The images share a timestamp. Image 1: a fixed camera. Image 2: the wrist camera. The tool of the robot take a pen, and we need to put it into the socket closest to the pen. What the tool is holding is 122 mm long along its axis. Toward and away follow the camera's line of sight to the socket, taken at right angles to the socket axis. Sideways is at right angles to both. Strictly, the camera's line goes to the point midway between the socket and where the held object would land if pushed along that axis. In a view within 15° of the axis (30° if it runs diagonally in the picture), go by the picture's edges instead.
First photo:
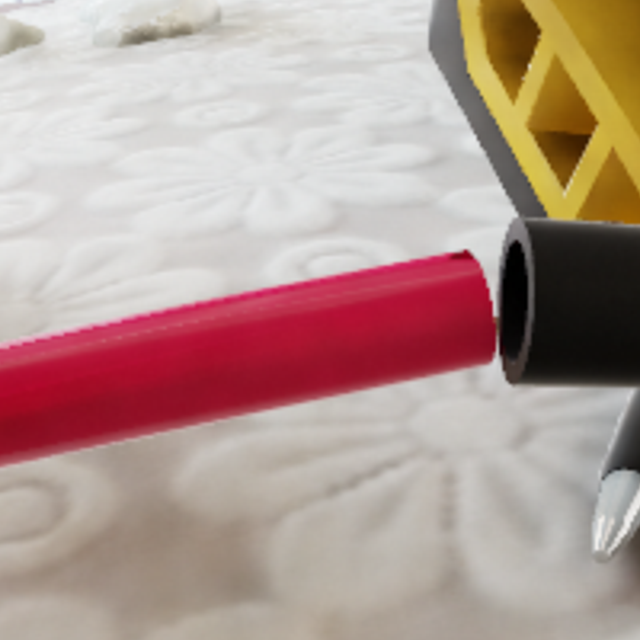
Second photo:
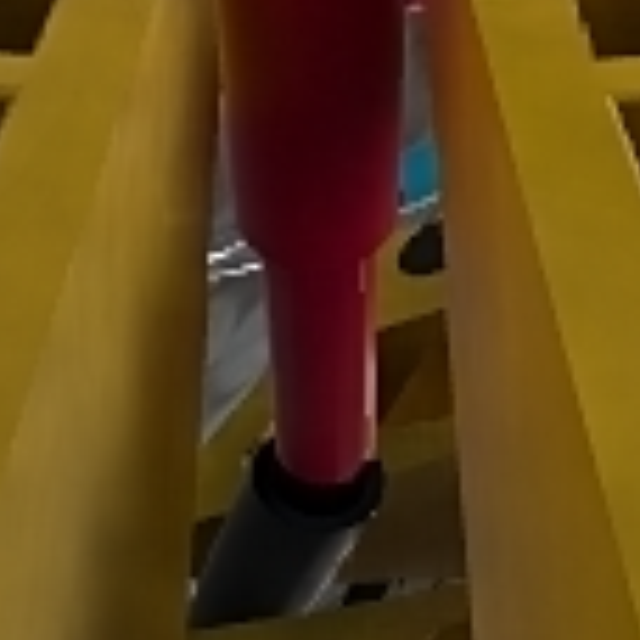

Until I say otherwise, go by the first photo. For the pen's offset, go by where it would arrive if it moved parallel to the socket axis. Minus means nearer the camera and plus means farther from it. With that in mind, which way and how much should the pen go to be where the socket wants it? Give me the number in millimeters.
-2.1 mm
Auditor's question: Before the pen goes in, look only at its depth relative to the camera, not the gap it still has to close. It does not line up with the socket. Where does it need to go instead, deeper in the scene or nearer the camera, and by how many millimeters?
Nearer the camera, 2.1 mm
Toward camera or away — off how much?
2.1 mm away from the camera.
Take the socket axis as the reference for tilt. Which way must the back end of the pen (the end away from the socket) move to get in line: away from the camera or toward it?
Away from the camera
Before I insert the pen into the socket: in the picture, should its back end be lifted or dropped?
Lifted
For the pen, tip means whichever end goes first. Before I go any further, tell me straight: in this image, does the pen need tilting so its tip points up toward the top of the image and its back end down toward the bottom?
No
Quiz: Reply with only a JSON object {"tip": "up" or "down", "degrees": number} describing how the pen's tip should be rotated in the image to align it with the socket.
{"tip": "down", "degrees": 13}
